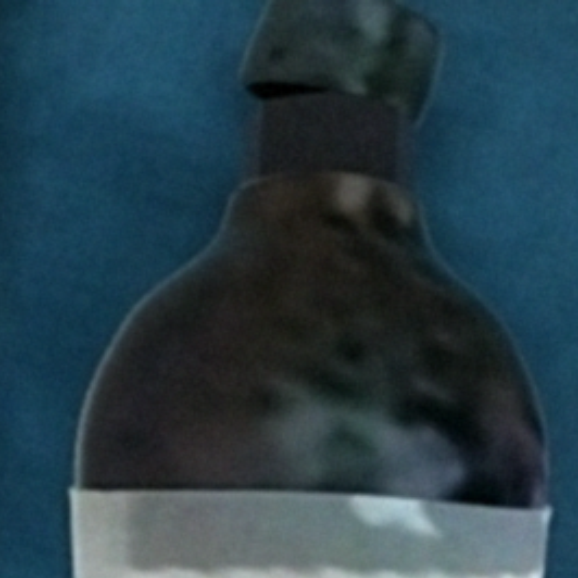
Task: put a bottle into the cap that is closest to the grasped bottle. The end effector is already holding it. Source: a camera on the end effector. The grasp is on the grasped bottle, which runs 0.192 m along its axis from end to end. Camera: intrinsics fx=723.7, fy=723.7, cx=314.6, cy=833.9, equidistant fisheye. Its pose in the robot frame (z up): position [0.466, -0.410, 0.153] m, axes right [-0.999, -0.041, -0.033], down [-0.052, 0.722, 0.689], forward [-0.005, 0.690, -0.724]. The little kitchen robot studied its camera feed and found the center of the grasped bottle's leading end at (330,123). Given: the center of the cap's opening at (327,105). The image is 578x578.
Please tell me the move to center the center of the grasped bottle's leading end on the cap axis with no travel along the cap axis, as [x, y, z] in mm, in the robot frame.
[2.2, -0.5, -13.6]

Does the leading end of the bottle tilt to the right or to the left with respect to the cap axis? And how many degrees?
Left, 13°

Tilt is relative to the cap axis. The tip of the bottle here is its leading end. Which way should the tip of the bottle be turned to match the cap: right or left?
Right

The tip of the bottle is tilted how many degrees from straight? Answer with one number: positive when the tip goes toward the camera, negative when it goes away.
-13°

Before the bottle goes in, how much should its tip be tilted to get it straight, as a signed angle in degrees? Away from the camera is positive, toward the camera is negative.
-13°

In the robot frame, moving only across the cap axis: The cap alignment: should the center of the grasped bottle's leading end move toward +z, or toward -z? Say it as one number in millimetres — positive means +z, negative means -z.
-13.6

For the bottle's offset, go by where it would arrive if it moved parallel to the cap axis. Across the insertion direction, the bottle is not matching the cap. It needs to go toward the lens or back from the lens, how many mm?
Back from the lens, 13.7 mm.

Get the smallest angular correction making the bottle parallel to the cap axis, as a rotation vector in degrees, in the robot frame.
[-11, 3, -14]

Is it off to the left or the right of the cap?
right

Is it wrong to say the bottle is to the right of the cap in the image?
No

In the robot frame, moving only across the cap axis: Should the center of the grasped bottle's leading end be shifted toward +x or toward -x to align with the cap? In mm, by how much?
+x, 2.2 mm

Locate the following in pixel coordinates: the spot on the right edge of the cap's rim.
(406,128)

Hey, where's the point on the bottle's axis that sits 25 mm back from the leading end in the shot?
(322,281)

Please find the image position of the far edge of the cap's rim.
(322,119)

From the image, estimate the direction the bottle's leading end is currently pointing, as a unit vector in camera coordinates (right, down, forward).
[0.04, -0.84, -0.53]

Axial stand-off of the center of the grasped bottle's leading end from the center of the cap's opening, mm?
5.9 mm

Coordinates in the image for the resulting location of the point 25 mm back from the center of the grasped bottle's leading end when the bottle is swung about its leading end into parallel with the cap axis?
(279,279)

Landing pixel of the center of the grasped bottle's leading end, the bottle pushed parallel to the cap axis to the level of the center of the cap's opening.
(342,88)

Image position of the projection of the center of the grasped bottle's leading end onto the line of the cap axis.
(316,137)
